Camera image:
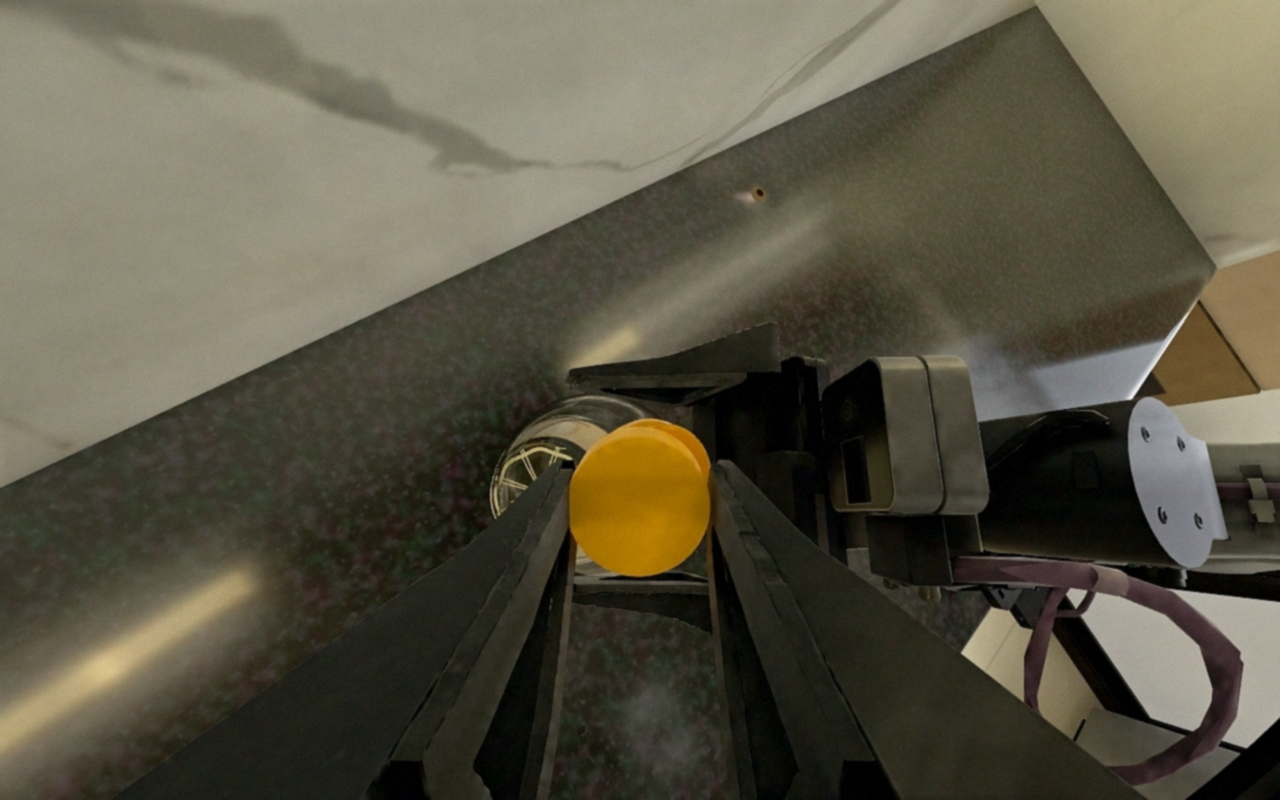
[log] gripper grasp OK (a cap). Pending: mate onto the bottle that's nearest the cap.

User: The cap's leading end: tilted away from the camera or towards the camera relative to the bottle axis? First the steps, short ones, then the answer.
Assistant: Leading end at (638, 491)
10 mm back along its center line: (638, 504)
If it were straight, that would be at (654, 489)
The difference has a component of 16.9 px towards the camera
At about 4.66 px/mm, that's 16.9 / 4.66 = 3.6 mm
Its rear end leans asin(3.6 / 10) = 21° that way, so its leading end points away from the camera
So: Away
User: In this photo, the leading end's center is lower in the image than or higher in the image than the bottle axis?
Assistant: Lower
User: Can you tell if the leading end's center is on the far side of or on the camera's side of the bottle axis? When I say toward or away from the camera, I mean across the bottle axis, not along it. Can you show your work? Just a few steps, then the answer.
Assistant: Leading end at (638, 491), bottle at (668, 470)
Gap along the axis ≈ 12.3 mm
Pushed straight on, it lands at (623, 492)
Its miss has a component of 48.2 px towards the camera
Scale that way ≈ 3.72 px/mm
Offset = 48.2 / 3.72 = 13.0 mm
So: Camera's side
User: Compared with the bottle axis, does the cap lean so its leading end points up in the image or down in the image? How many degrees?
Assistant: Up, 14°
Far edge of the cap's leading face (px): (704, 487)
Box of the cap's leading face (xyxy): [574, 426, 704, 554]
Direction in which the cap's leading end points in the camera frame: [0.01, -0.07, 1.00]
